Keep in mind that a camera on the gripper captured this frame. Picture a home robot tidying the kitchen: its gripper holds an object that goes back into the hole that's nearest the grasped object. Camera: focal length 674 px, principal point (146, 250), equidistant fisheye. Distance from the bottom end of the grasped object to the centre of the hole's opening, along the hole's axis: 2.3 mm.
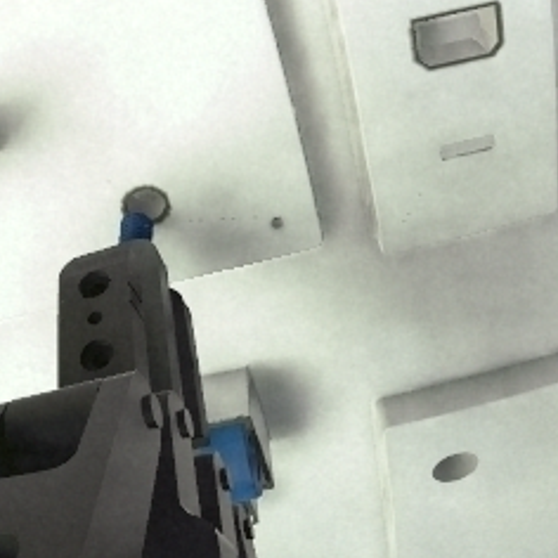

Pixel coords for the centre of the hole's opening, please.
(145, 207)

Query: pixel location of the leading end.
(137, 222)

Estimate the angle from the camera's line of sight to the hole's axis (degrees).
31.6

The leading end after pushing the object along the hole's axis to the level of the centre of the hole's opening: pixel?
(137, 217)

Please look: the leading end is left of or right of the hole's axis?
left

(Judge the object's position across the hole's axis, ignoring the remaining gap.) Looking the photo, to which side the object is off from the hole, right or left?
Left

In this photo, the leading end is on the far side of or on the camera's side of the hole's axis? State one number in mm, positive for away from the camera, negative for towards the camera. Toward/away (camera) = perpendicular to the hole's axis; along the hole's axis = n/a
3

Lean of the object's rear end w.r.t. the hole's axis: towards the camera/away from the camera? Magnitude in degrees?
Hard to tell from this view: probably between 5.0° away and 37.0° away. A closer look or another angle would help.
